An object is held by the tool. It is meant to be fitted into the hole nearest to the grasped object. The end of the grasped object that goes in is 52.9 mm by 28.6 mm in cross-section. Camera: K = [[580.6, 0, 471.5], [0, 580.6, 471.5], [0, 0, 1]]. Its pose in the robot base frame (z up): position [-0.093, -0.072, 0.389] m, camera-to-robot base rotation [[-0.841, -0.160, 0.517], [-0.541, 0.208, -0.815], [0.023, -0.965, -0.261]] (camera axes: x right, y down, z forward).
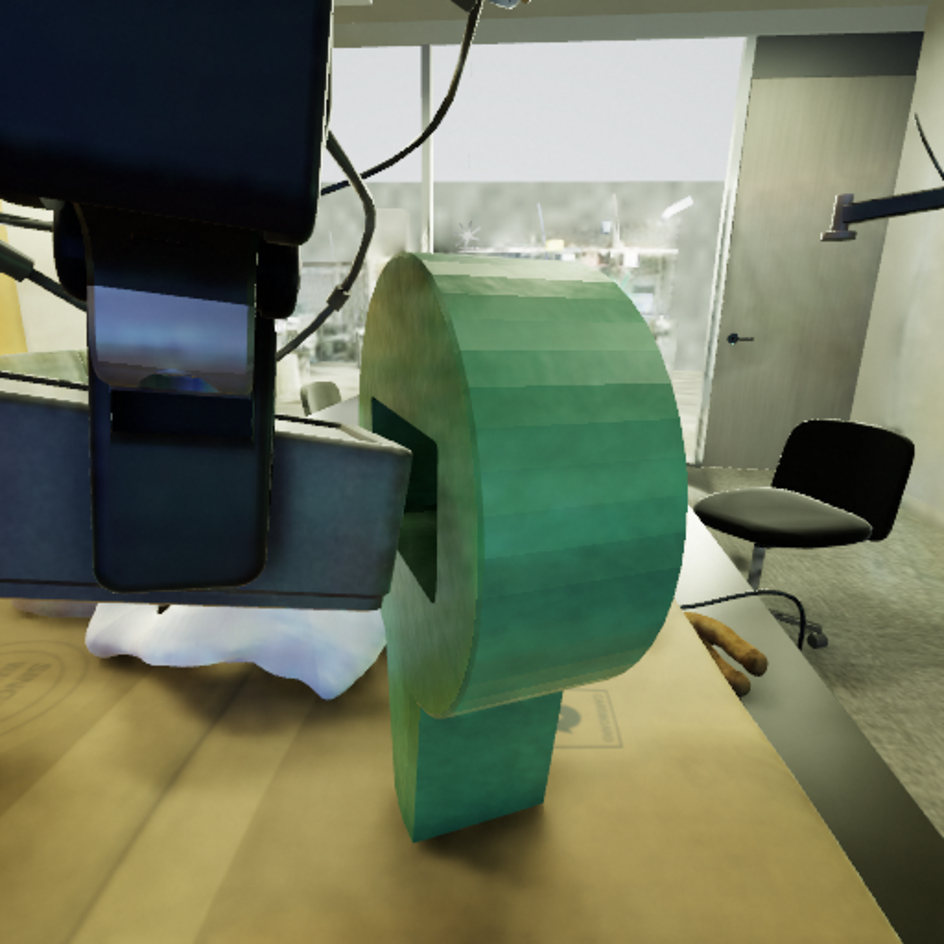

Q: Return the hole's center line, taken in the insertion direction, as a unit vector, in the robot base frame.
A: [-0.59, -0.81, 0.00]
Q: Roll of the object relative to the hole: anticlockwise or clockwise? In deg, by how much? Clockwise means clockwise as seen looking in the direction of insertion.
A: 6 degrees anticlockwise
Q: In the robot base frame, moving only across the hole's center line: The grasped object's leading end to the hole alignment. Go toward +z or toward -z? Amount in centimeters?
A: 0.1 cm +z
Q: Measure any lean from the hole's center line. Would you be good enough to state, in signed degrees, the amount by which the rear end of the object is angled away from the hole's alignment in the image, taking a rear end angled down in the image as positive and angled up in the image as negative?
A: -11°
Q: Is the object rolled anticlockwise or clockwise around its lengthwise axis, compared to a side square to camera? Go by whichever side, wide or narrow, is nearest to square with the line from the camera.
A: clockwise
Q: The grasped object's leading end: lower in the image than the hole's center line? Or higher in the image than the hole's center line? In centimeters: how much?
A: 0.3 cm lower
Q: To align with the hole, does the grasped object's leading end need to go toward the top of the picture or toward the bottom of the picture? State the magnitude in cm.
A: 0.3 cm up
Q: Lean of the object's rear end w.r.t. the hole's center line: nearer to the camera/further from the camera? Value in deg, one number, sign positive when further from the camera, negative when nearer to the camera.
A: -3
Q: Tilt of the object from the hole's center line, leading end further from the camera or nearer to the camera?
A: further
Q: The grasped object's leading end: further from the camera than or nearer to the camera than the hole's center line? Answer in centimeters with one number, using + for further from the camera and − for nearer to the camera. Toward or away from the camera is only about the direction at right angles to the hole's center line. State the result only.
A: -0.6
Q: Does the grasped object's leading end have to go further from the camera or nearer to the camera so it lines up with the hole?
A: further
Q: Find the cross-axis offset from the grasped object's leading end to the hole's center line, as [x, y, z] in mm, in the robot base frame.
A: [5.7, -4.2, 0.9]
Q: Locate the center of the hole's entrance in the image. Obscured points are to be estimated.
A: (398, 485)
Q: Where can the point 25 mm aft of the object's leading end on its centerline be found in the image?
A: (243, 488)
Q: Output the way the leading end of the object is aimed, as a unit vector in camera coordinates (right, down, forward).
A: [0.92, 0.12, 0.38]
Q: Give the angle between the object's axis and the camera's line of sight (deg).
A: 77
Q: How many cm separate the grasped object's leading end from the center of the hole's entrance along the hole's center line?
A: 0.7 cm
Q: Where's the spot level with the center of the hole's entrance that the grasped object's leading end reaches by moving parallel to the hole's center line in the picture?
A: (406, 498)
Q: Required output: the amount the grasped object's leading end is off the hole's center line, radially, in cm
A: 0.7
